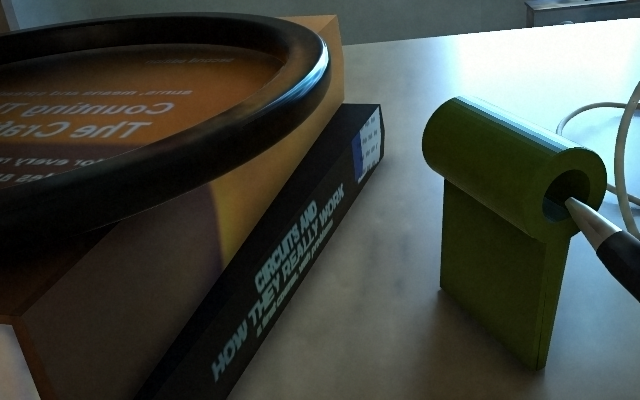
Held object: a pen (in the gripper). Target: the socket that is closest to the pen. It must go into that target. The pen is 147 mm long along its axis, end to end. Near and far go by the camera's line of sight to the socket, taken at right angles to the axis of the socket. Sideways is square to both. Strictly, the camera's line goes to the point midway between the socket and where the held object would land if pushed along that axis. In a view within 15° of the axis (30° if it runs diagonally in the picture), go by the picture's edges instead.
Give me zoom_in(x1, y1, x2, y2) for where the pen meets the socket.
zoom_in(490, 150, 640, 300)
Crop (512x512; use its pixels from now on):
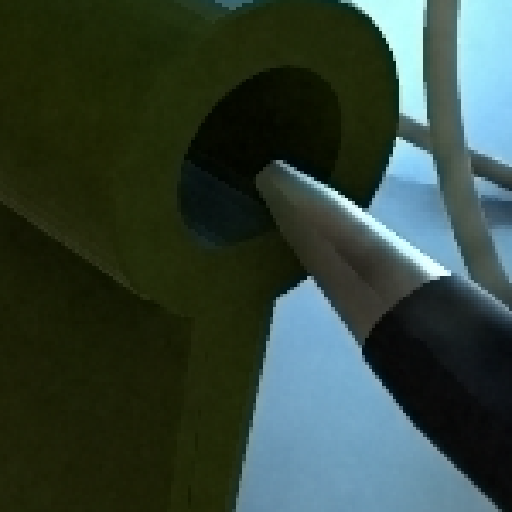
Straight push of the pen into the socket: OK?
No. Tilt the pen's back end 14.6° toward the top of the picture and 14.2° toward the viewer, pivoting on its leading end. Then guide it straight in.
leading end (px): (269, 173)
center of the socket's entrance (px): (261, 161)
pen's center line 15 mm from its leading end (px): (403, 310)
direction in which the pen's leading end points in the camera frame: [-0.42, -0.66, 0.62]
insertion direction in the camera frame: [-0.38, -0.39, 0.84]
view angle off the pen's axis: 64.5°
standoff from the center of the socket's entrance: 2 mm
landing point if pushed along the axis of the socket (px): (254, 164)
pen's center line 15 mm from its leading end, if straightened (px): (414, 255)
